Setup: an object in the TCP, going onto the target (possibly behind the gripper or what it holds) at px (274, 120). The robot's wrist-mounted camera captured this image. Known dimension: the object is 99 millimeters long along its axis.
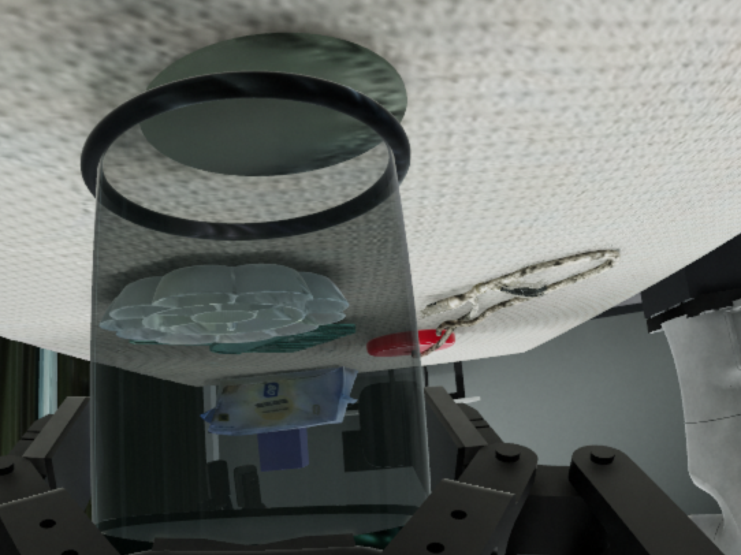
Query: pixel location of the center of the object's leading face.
(244, 164)
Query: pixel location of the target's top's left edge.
(140, 132)
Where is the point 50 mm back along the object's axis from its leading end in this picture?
(252, 341)
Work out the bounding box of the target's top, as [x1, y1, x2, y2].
[138, 38, 407, 176]
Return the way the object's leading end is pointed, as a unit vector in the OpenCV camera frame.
[-0.04, -0.94, 0.34]
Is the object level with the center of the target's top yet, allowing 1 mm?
No
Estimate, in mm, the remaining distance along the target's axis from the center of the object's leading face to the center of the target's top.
13.4 mm
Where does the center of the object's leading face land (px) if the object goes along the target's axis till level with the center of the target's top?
(242, 122)
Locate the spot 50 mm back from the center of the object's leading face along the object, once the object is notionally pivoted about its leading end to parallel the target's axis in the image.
(255, 342)
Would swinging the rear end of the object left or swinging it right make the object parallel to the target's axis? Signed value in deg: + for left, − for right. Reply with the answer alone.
-1
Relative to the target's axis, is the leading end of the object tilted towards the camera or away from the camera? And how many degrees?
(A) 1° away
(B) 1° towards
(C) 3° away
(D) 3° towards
C
